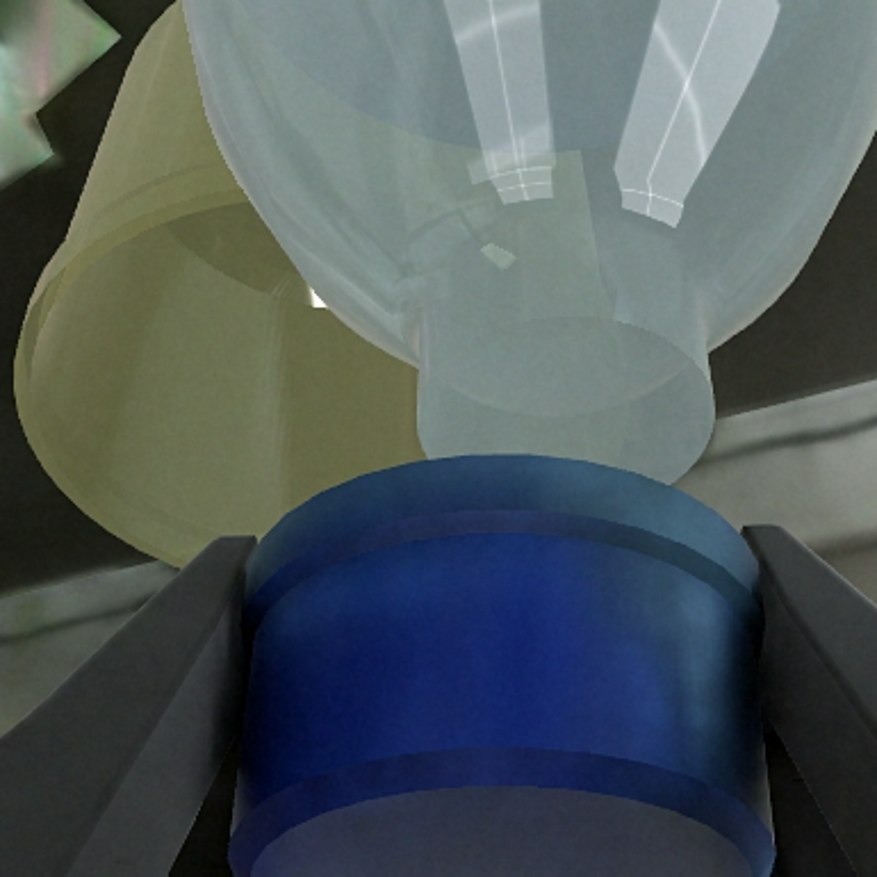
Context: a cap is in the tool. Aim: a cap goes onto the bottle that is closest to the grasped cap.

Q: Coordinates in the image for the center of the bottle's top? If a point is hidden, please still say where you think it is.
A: x=566, y=423
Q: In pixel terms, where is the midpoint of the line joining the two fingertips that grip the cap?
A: x=501, y=597
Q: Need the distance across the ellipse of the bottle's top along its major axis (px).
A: 300 px
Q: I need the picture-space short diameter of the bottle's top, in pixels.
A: 198 px
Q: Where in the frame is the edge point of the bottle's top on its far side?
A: x=567, y=517
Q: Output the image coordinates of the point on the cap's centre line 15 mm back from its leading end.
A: x=502, y=812
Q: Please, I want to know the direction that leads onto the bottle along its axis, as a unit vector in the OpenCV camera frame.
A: [-0.03, -0.70, 0.71]
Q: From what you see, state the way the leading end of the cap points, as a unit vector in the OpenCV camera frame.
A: [-0.01, -0.77, 0.64]
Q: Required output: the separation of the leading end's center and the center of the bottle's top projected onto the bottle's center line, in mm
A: 27.9 mm
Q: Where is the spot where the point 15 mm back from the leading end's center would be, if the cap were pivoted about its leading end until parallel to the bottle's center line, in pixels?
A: x=507, y=802
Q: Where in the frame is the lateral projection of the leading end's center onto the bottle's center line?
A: x=581, y=702
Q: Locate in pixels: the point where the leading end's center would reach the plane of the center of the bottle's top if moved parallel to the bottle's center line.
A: x=499, y=320
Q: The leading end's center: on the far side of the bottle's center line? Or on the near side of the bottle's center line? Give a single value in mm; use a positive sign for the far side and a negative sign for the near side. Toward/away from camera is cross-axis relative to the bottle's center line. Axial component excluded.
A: -12.8
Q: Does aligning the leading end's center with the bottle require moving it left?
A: no
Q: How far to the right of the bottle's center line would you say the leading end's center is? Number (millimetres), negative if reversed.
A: -5.3
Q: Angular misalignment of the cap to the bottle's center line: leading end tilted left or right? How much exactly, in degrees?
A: right, 1.3 degrees
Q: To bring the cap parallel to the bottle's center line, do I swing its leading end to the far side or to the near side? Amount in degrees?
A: far side, 5.3 degrees
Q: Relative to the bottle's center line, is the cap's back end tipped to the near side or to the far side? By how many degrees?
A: far side, 5.3 degrees
